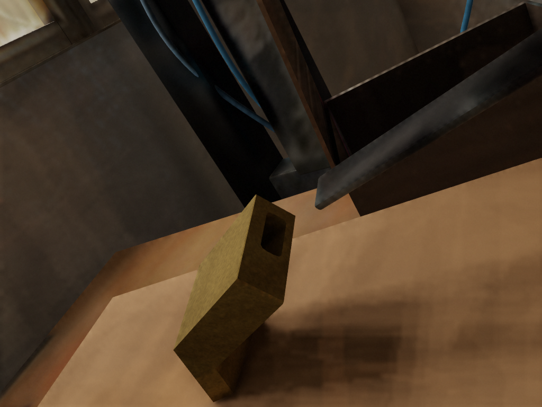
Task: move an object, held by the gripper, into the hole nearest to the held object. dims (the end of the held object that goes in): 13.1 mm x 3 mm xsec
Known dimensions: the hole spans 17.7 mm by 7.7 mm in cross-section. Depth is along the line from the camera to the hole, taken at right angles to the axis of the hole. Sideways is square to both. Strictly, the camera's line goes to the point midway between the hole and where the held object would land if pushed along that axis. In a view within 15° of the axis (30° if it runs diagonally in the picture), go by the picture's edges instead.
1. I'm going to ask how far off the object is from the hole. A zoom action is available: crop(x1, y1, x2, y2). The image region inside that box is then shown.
crop(210, 40, 440, 270)
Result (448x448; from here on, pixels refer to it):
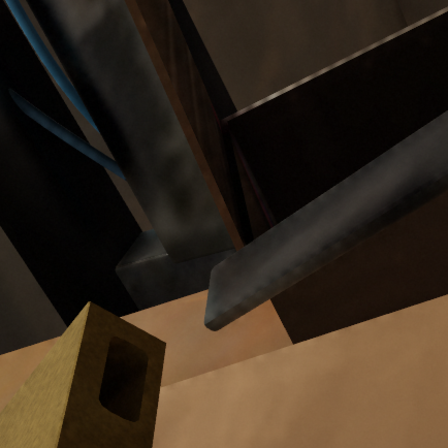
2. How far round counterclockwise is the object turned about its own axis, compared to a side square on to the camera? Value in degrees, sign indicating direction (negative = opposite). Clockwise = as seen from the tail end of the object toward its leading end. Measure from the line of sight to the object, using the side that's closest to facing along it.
35
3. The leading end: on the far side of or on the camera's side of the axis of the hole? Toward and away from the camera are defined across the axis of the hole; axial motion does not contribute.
far side
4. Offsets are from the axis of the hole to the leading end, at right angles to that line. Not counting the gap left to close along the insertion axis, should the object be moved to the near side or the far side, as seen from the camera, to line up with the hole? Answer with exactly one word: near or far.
near
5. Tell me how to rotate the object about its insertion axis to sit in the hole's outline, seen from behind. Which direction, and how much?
Clockwise, 4 degrees
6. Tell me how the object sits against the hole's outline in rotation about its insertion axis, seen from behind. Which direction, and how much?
Counterclockwise, 4 degrees
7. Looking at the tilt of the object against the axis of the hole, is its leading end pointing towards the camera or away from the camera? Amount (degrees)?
away, 6°
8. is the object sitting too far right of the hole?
yes
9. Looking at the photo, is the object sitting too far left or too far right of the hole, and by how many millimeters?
Too far right, 2.2 mm
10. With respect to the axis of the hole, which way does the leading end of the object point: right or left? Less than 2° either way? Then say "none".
left
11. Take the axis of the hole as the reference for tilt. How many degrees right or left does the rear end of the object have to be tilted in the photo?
12° left.
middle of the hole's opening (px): [124, 377]
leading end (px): [211, 300]
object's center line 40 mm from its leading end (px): [403, 177]
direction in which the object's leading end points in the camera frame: [-0.61, 0.42, 0.67]
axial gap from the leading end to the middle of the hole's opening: 16.1 mm
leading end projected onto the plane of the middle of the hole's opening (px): [159, 358]
